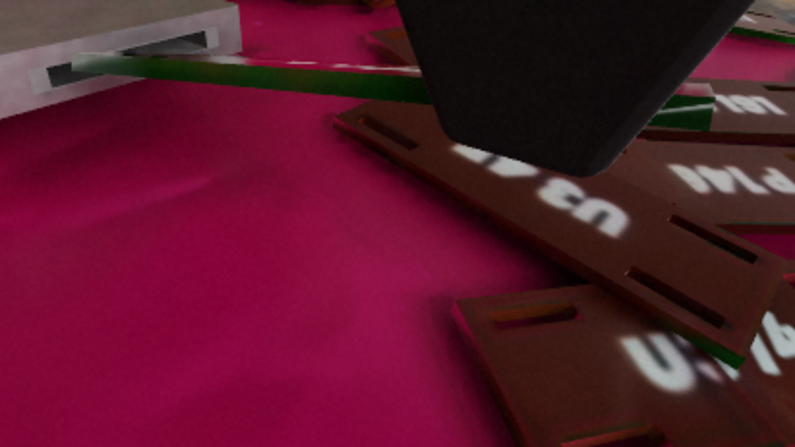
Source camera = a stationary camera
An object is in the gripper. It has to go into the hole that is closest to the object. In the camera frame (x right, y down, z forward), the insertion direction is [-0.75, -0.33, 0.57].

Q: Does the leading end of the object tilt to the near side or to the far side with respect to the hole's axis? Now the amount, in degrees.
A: Near side, 6 degrees

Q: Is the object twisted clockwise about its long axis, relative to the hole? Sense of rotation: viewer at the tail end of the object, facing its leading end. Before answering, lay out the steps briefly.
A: Across its leading end, its midline runs from [150, 53] to [150, 69]
Matched to the hole, that would run from [148, 53] to [152, 69]
So it's rolled about 14° clockwise
Answer: Yes

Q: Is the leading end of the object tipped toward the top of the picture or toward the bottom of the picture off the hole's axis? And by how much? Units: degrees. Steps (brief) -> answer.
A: Leading end at [150, 61]
50 mm back along its center line: [426, 81]
If it were straight, that would be at [385, 151]
The difference has a component of 82.0 px toward the top of the picture
At about 8.39 px/mm, that's 82.0 / 8.39 = 9.8 mm
Its tail end leans asin(9.8 / 50) = 11° that way, so its leading end points toward the bottom of the picture
Answer: Down, 11 degrees

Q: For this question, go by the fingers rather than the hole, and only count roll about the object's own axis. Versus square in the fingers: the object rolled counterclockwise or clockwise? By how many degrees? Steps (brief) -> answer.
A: Across its leading end, its midline runs from [150, 53] to [150, 69]
Square in the fingers, that would run from [148, 53] to [152, 69]
So it's rolled about 16° clockwise
Answer: Clockwise, 16 degrees

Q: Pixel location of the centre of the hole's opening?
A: [135, 56]

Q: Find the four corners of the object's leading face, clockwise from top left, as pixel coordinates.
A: [70, 52], [211, 54], [212, 68], [71, 70]

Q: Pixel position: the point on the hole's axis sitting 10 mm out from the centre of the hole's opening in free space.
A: [168, 69]

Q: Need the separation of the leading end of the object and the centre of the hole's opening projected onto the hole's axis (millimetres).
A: 4.0 mm

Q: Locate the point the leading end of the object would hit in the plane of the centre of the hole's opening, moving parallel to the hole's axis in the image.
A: [137, 56]

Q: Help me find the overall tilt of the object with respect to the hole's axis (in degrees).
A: 13 degrees
